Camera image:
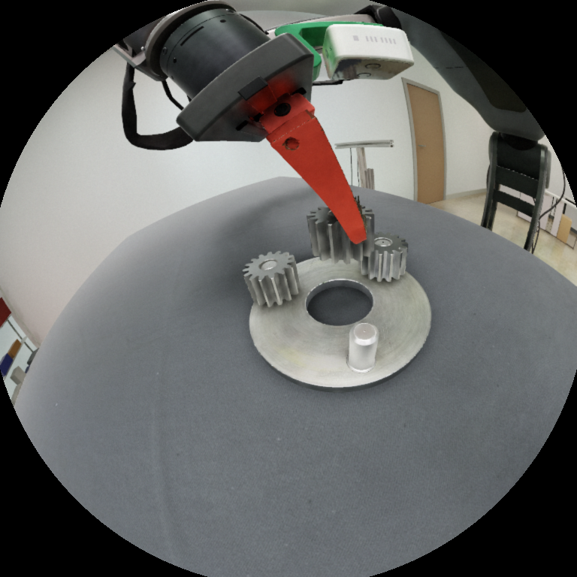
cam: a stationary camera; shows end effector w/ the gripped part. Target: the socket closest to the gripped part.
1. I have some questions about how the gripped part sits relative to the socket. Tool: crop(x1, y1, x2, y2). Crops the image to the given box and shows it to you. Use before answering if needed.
crop(250, 190, 400, 340)
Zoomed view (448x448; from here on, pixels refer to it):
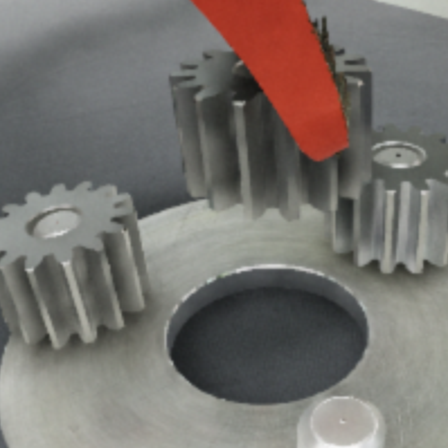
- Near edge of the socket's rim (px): x=268, y=404
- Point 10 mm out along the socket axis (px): x=264, y=294
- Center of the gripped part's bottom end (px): x=277, y=172
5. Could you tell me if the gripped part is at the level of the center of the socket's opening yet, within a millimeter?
No
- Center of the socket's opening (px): x=267, y=326
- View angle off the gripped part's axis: 62°
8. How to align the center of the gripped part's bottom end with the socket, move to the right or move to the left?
Left
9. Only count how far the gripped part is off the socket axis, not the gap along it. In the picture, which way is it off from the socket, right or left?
right
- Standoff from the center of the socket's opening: 37 mm
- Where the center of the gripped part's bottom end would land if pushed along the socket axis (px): x=285, y=298
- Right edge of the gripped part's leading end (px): x=369, y=168
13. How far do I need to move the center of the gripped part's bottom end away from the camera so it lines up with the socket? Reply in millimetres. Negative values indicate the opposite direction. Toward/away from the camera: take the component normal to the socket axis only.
-11
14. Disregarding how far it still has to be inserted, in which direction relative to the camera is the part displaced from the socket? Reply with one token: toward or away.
away
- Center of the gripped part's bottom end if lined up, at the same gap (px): x=256, y=197
